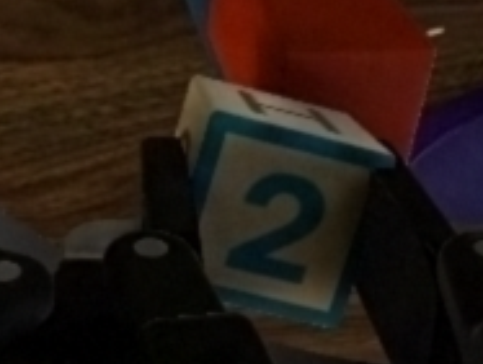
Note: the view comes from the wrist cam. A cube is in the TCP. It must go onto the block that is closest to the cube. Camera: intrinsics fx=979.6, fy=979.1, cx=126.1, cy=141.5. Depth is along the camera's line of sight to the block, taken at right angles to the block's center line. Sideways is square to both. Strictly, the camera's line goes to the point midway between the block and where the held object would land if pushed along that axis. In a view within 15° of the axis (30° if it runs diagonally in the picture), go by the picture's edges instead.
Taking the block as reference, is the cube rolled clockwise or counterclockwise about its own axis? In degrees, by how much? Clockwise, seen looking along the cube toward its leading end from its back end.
clockwise, 14°
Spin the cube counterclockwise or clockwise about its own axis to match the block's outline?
counterclockwise
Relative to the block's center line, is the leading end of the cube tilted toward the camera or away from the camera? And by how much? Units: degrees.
away, 22°
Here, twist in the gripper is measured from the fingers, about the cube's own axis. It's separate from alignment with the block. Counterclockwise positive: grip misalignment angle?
-13°
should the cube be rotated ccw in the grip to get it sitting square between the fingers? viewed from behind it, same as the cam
yes
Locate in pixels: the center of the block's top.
(350,117)
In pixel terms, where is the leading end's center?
(247,170)
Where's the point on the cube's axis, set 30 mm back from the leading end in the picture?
(277,223)
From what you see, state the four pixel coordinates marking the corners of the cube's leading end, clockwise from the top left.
(191,72), (350,113), (300,263), (147,225)
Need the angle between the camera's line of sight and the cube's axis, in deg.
19°
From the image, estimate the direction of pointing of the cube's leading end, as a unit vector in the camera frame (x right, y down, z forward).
[-0.04, -0.25, 0.97]
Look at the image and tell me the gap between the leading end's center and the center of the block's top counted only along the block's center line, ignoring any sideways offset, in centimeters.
0.80 cm
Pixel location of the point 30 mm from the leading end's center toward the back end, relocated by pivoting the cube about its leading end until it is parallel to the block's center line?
(291,282)
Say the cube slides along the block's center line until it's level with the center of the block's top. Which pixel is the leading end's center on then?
(237,145)
